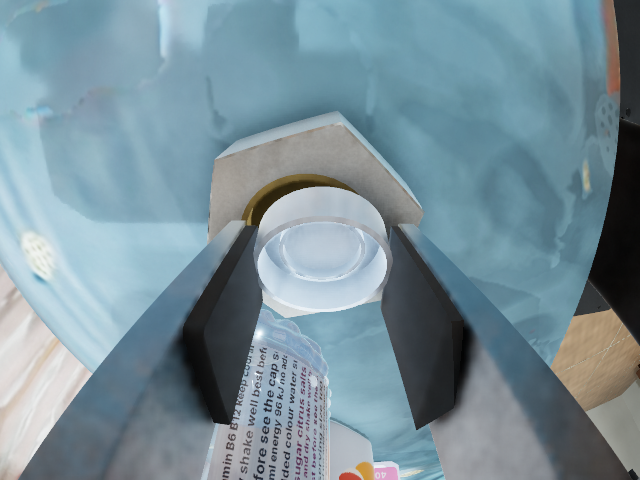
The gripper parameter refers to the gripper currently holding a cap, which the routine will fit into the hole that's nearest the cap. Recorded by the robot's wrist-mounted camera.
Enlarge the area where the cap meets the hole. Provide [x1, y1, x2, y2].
[180, 90, 440, 350]
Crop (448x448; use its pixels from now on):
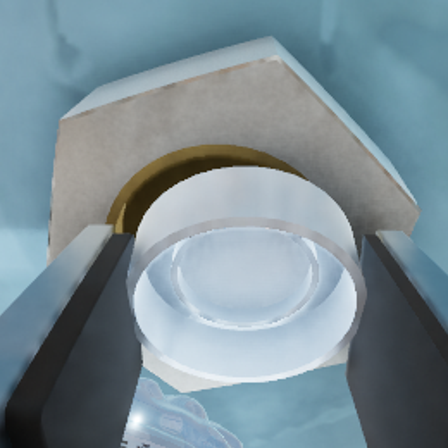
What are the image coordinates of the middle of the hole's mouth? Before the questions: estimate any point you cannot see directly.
(219, 257)
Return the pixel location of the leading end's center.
(244, 256)
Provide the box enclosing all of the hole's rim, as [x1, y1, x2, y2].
[113, 155, 327, 340]
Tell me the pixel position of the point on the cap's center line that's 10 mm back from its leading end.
(245, 303)
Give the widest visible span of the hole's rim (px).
215 px
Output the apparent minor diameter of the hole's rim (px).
184 px
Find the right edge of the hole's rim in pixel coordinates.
(327, 264)
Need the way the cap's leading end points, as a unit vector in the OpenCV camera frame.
[0.00, -0.67, 0.74]
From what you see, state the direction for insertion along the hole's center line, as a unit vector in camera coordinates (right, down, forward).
[0.02, -0.53, 0.85]
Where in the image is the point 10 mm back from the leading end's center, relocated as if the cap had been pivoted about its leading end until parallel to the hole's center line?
(243, 293)
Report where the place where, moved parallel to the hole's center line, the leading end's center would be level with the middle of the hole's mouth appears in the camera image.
(245, 239)
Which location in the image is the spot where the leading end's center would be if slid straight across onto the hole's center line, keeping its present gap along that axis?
(218, 274)
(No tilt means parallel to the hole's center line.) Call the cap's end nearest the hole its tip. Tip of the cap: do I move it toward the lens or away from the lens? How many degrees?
Away from the lens, 10°
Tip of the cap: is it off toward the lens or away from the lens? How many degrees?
Toward the lens, 10°
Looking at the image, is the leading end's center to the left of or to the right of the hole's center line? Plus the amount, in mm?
Right, 4.0 mm
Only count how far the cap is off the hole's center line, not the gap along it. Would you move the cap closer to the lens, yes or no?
No
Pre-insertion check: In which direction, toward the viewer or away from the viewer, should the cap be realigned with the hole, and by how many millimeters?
Away from the viewer, 3.8 mm
